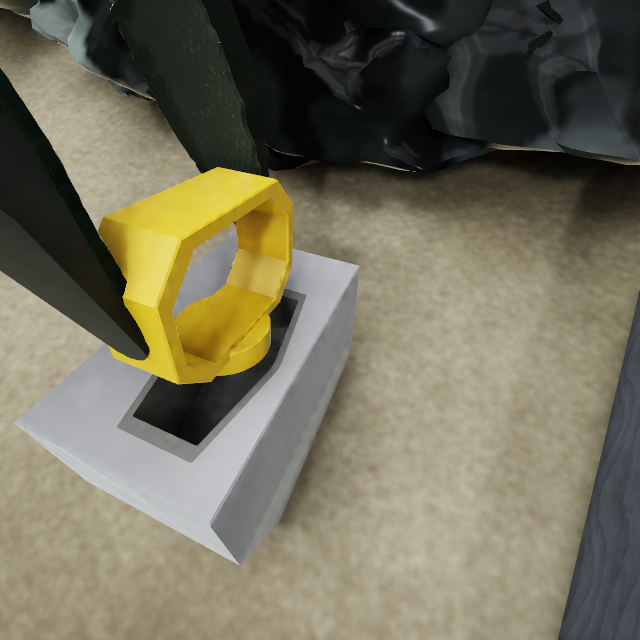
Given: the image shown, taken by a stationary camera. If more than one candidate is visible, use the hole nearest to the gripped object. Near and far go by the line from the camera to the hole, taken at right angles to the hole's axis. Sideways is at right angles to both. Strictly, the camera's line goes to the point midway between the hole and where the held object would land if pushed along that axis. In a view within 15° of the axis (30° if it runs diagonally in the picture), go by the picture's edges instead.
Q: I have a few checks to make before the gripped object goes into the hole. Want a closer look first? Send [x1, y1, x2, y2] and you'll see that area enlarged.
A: [20, 130, 410, 520]
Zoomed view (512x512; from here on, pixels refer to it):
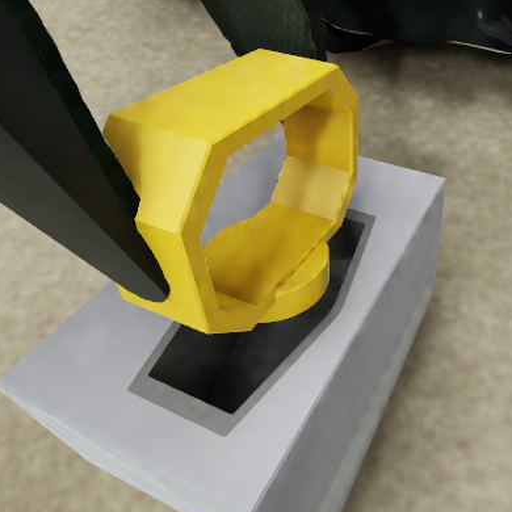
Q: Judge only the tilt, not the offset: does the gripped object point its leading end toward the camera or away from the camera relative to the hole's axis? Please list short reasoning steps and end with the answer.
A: If it were straight, the gripped object would be seen about 43° from end-on
It's seen about 47° from end-on
Its back end leans 47 - 43 = 4° away from the camera, so its leading end points toward the camera
Final answer: toward
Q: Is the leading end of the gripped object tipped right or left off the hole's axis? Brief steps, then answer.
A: Leading end at (269, 278)
30 mm back along its center line: (248, 142)
If it were straight, that would be at (234, 150)
The difference has a component of 16.0 px right
At about 6.59 px/mm, that's 16.0 / 6.59 = 2.4 mm
Its back end leans asin(2.4 / 30) = 5° that way, so its leading end points left
Final answer: left
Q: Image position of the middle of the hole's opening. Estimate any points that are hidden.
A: (273, 288)
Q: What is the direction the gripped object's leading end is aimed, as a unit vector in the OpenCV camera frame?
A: [-0.06, 0.76, 0.64]
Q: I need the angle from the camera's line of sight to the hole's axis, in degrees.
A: 42°
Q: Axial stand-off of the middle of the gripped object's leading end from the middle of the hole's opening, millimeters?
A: 3.6 mm
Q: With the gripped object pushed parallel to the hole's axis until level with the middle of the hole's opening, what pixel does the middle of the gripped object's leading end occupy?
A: (273, 289)
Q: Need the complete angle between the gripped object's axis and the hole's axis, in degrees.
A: 6°
